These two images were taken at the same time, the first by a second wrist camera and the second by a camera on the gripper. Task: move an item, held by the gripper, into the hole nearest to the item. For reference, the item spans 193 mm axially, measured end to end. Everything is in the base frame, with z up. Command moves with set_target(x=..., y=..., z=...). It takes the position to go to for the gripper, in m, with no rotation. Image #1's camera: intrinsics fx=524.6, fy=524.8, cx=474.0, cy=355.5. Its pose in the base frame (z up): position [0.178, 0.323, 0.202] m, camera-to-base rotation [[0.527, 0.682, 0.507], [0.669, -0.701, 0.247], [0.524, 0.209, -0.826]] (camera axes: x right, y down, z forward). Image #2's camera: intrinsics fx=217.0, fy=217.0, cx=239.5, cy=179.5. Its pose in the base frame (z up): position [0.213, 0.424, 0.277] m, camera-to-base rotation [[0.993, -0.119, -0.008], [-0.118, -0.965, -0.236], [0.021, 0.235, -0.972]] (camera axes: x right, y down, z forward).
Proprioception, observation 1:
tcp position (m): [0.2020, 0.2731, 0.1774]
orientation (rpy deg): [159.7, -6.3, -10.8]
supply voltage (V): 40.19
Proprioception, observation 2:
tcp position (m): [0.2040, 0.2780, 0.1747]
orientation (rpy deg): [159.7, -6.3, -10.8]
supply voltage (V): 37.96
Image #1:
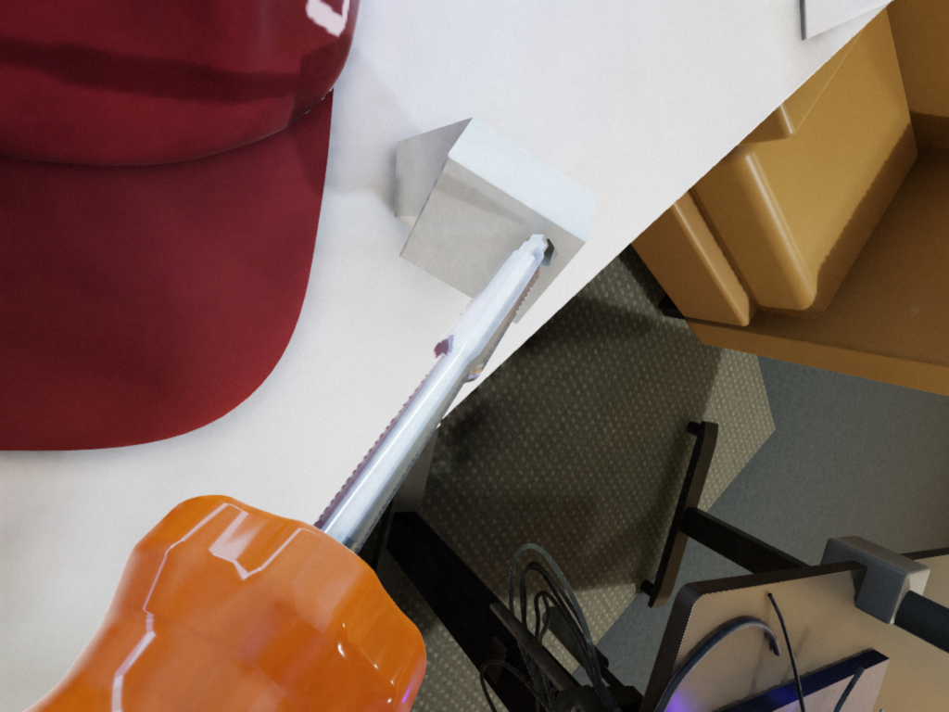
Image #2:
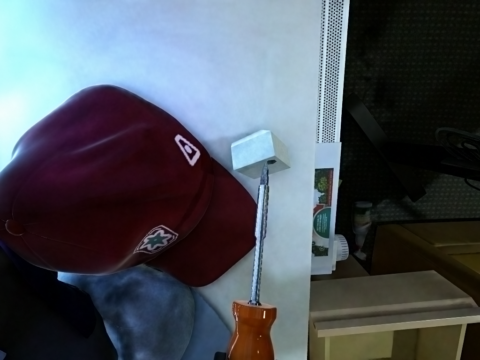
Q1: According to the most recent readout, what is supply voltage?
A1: 37.96 V

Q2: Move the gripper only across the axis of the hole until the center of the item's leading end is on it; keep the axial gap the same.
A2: set_target(x=0.2092, y=0.2756, z=0.1710)
